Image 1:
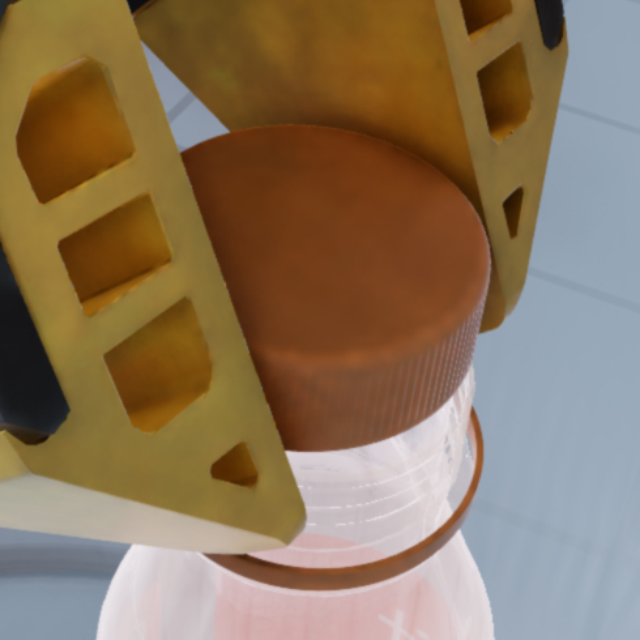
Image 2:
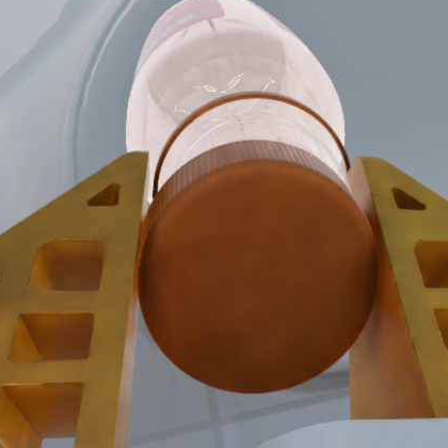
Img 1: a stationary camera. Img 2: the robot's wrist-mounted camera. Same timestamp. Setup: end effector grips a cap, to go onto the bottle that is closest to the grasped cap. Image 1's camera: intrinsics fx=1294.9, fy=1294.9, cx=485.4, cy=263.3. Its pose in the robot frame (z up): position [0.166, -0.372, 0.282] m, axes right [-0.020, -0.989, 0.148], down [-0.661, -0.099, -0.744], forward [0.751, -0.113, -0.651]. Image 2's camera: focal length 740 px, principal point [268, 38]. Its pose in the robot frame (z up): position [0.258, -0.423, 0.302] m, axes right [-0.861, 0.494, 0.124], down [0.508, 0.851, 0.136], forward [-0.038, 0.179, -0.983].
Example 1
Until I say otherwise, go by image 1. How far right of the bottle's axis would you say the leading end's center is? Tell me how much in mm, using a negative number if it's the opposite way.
-3.2

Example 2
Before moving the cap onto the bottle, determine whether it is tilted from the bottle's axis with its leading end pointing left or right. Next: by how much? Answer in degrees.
Left, 1.2 degrees

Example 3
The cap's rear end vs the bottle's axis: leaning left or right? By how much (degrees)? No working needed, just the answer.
Right, 1.2 degrees

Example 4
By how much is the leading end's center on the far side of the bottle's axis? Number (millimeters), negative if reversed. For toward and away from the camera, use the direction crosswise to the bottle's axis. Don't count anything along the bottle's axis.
+4.2

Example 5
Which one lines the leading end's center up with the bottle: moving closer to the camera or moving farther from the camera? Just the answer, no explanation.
Closer

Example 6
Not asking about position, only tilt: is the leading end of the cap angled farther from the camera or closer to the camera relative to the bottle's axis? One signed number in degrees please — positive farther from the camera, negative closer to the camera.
+0.9

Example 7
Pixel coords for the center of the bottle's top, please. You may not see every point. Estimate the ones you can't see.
[327, 364]

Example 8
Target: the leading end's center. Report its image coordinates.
[303, 316]

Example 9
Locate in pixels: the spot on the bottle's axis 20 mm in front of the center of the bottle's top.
[340, 232]

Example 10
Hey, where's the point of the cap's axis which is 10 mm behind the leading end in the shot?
[310, 252]

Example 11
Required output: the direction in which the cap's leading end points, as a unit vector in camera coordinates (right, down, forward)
[-0.17, 0.73, 0.66]

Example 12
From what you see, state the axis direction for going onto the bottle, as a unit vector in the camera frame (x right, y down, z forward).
[-0.15, 0.74, 0.65]

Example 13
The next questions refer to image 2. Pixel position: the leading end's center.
[253, 249]

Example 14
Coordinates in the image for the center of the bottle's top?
[261, 215]

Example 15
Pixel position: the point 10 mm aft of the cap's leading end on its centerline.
[259, 272]

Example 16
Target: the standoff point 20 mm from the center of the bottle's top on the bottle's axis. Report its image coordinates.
[276, 263]

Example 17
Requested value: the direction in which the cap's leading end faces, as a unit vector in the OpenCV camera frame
[-0.13, -0.11, 0.99]

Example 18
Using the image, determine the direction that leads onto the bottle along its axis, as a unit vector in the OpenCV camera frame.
[-0.12, -0.14, 0.98]

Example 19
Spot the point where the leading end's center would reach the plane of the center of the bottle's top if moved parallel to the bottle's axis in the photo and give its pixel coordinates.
[251, 241]

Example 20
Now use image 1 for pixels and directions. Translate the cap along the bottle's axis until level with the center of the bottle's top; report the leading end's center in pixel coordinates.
[301, 336]
